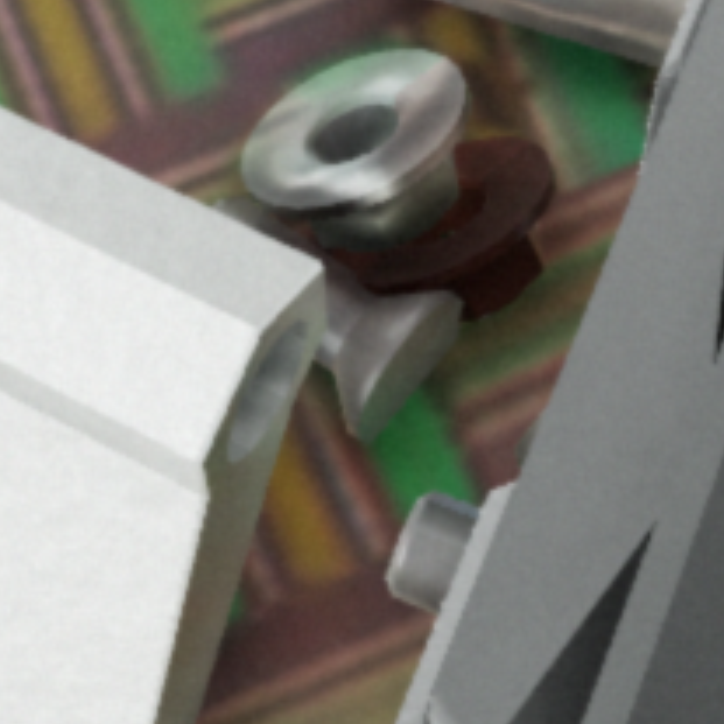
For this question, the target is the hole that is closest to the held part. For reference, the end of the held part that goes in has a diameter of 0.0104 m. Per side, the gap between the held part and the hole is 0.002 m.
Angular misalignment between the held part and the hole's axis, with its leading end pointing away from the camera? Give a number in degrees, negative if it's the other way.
-5
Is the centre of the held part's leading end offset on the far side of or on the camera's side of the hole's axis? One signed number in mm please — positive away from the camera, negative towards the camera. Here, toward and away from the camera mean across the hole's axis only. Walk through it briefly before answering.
Leading end at [403, 538], hole at [267, 391]
Gap along the axis ≈ 16.1 mm
Pushed straight in, it lands at [249, 458]
Its miss has a component of 13.6 px away from the camera
Scale that way ≈ 2.59 px/mm
Offset = 13.6 / 2.59 = 5.3 mm
=> 5.3
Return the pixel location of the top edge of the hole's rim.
[303, 320]
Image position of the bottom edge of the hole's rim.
[231, 463]
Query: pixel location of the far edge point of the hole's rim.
[283, 400]
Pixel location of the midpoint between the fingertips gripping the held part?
[600, 650]
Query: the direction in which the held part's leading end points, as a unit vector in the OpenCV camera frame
[-0.92, -0.36, 0.16]
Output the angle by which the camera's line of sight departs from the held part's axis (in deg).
86°
